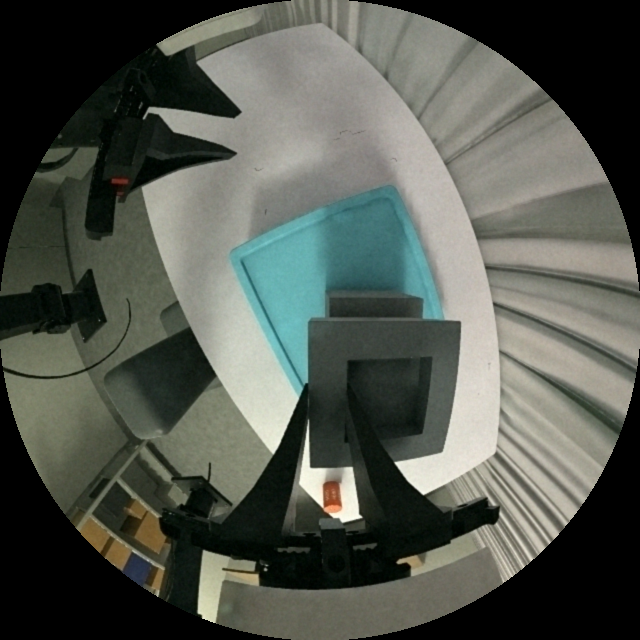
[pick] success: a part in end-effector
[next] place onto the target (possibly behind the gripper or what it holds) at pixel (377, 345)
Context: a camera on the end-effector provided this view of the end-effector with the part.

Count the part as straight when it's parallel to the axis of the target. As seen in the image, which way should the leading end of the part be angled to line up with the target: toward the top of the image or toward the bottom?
top

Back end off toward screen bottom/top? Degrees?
Toward screen top, 10.2°

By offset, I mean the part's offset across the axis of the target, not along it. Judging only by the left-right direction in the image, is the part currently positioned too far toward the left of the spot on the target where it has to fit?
Yes

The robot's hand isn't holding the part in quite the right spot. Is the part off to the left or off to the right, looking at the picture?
It's off to the left.

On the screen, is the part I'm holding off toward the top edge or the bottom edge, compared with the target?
bottom
